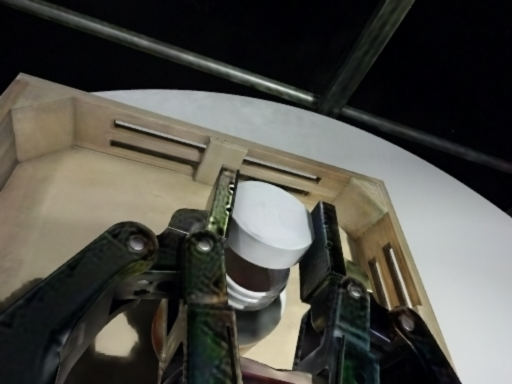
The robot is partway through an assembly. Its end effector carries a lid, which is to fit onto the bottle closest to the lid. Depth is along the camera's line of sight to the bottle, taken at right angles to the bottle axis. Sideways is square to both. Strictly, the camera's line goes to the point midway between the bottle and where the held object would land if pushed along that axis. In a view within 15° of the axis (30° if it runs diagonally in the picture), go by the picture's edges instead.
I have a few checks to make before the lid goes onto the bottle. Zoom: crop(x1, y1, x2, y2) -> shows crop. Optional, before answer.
crop(180, 180, 340, 340)
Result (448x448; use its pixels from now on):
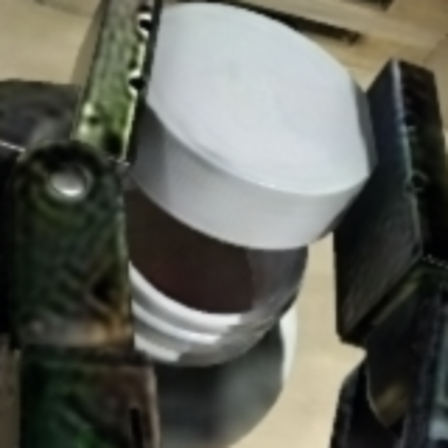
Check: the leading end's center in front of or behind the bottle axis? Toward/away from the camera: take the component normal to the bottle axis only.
Behind
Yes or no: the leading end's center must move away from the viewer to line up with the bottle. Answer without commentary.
No
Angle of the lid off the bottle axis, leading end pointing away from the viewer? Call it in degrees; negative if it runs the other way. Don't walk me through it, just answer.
-10
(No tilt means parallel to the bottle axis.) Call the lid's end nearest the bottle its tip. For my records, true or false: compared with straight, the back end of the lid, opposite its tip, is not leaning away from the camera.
False
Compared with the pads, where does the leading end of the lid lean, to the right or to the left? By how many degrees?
0°
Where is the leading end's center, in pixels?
(228, 144)
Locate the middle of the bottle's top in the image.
(207, 216)
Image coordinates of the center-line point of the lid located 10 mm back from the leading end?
(255, 96)
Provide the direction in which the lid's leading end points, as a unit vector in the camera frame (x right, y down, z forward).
[-0.38, 0.76, 0.54]
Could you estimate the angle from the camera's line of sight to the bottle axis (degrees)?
38
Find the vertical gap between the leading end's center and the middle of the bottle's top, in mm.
11
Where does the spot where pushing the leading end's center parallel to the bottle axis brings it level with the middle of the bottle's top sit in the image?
(200, 182)
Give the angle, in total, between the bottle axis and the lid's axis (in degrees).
12
